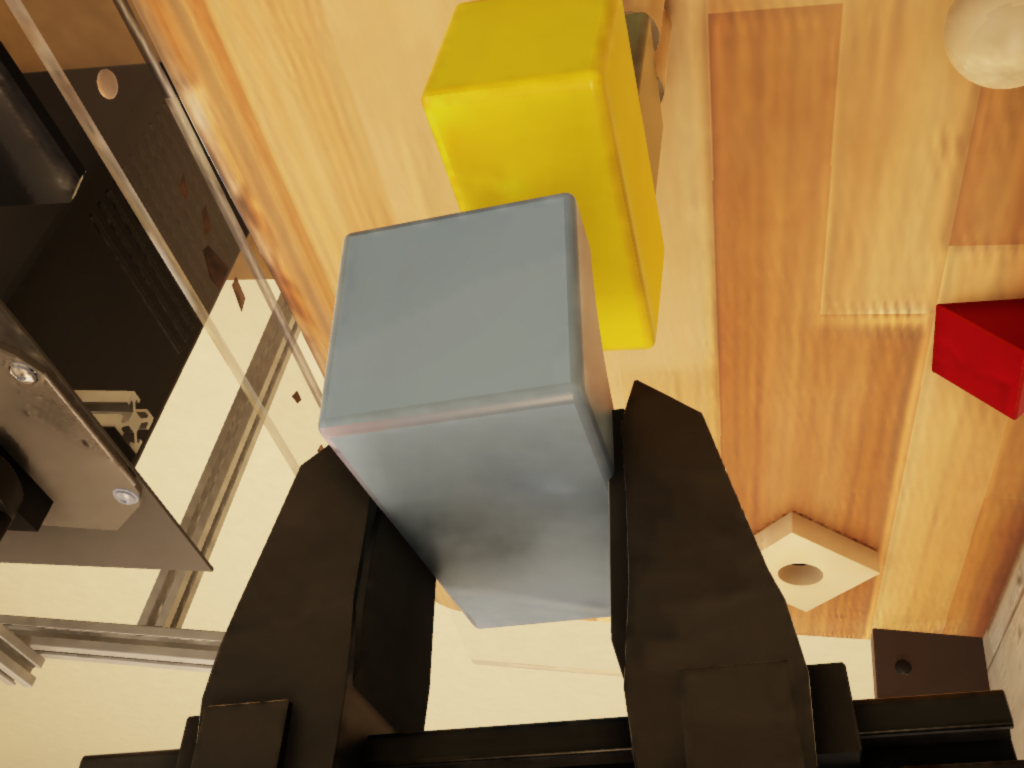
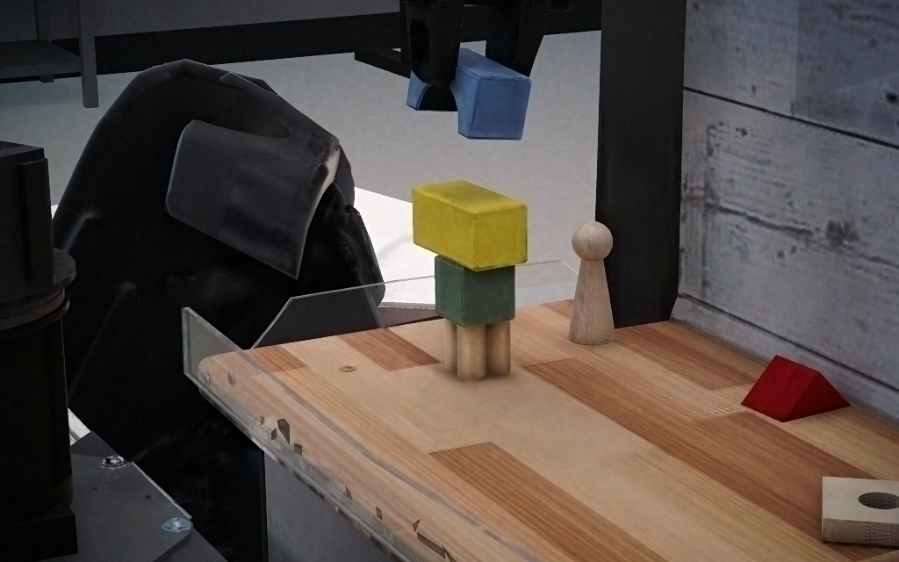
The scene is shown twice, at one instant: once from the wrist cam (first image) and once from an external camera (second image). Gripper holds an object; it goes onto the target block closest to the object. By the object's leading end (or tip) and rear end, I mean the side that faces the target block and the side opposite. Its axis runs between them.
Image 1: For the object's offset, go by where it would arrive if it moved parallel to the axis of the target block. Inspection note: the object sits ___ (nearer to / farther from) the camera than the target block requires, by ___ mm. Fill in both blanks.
Nearer to, 7.6 mm

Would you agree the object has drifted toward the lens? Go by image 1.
Yes

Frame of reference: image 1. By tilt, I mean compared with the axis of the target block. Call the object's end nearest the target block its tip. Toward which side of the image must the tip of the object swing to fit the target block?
Right

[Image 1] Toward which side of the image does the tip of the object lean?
Left

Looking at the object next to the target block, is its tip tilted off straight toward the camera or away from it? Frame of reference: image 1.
Its tip is tilted off toward the camera.

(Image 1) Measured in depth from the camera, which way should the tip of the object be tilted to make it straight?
Away from the camera

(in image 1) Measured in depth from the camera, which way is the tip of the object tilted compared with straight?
Toward the camera
